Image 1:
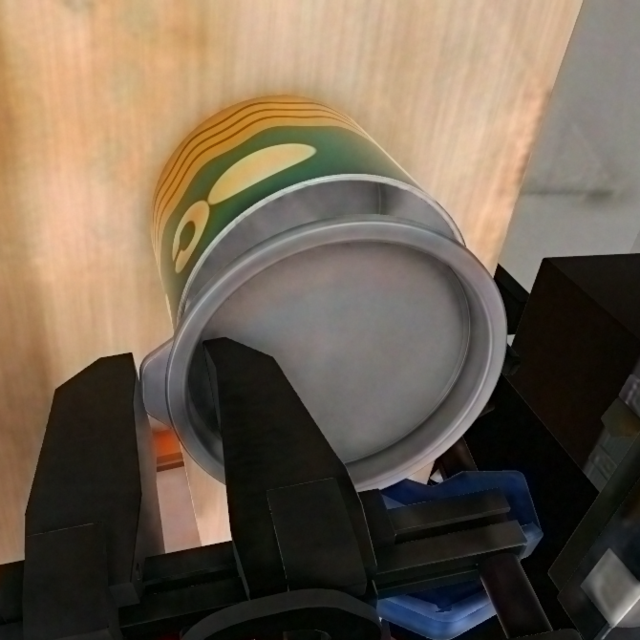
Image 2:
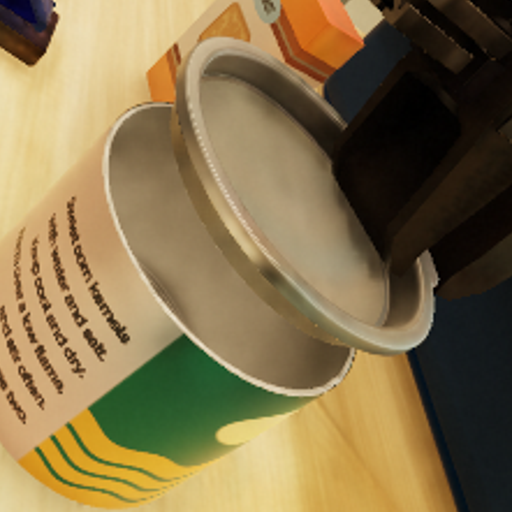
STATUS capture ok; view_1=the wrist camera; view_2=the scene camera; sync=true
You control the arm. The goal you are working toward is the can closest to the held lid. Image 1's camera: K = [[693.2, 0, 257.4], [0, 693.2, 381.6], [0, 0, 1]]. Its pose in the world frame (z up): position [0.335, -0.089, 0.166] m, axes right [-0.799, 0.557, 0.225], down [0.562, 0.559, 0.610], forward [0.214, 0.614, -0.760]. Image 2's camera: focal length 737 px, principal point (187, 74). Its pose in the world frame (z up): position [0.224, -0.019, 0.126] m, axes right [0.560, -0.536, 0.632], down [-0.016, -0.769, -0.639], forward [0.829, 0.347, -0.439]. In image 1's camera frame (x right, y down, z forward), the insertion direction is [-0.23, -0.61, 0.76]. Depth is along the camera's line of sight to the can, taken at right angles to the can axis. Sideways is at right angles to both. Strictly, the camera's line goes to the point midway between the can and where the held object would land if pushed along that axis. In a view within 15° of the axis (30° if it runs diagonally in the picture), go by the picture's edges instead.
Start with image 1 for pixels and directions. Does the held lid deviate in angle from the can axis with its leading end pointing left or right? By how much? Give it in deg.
Right, 2.4°
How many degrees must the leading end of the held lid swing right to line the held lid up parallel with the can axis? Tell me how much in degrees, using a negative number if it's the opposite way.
-2.4
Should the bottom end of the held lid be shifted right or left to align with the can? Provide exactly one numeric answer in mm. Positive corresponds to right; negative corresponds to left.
3.1
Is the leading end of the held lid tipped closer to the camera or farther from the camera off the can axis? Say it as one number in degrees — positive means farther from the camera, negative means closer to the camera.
2.7
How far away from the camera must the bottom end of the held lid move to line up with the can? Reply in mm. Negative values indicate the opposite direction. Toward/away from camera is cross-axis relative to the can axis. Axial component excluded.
-0.4
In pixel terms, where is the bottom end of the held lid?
(329, 357)
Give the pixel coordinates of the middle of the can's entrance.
(327, 321)
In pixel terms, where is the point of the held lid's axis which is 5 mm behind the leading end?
(335, 371)
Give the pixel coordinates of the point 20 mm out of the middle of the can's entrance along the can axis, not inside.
(359, 378)
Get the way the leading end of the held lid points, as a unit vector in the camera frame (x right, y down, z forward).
[-0.17, -0.60, 0.78]
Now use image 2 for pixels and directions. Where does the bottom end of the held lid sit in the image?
(281, 200)
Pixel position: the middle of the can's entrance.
(239, 231)
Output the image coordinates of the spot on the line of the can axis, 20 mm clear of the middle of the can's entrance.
(311, 171)
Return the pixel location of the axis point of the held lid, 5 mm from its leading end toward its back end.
(301, 186)
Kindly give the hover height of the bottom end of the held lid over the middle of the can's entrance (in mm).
9.9 mm
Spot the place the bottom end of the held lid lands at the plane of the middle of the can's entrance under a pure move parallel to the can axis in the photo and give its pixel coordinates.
(247, 228)
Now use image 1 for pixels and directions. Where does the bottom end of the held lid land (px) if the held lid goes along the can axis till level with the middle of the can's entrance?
(315, 329)
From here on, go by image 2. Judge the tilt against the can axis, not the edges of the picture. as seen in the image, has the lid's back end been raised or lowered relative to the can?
it's been lowered.
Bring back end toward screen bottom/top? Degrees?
Toward screen top, 3.4°
